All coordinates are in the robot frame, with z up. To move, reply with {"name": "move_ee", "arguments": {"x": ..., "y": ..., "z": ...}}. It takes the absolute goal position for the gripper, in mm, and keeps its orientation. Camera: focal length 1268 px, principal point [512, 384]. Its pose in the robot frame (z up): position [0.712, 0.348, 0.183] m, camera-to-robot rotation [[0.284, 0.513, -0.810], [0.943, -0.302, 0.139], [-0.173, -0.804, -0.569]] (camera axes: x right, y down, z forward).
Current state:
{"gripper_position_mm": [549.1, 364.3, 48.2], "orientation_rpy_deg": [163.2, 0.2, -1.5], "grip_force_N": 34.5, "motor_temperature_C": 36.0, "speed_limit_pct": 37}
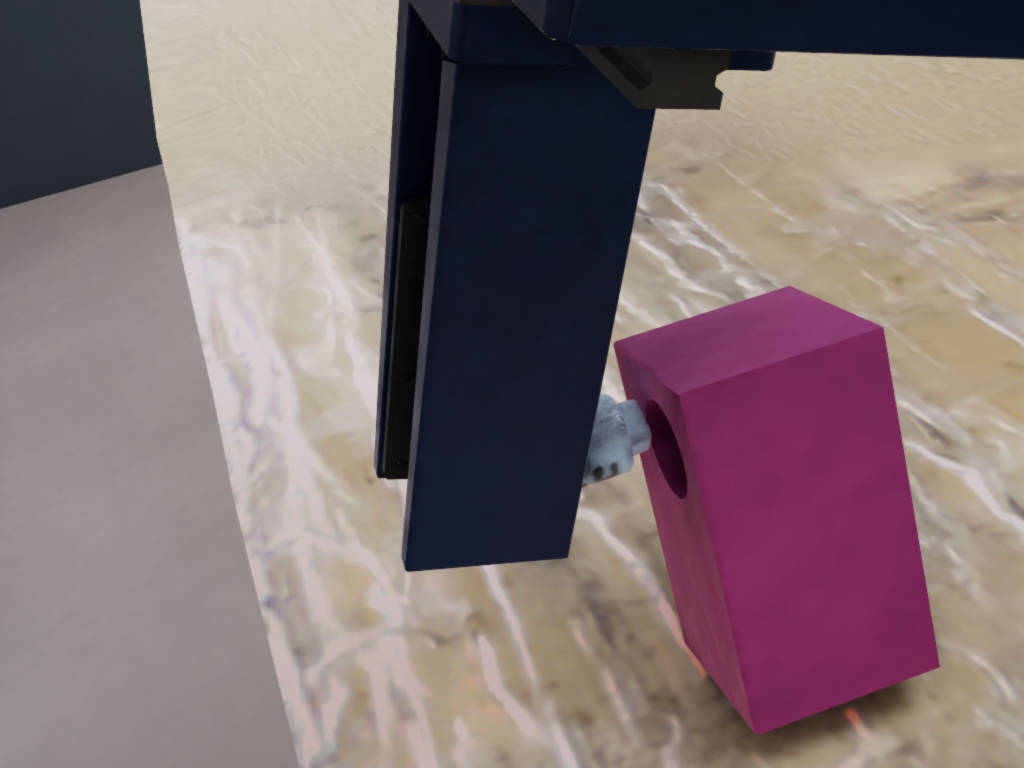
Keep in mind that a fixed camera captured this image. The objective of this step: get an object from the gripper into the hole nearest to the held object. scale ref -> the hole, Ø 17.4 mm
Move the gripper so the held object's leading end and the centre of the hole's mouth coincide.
{"name": "move_ee", "arguments": {"x": 554.8, "y": 365.8, "z": 46.2}}
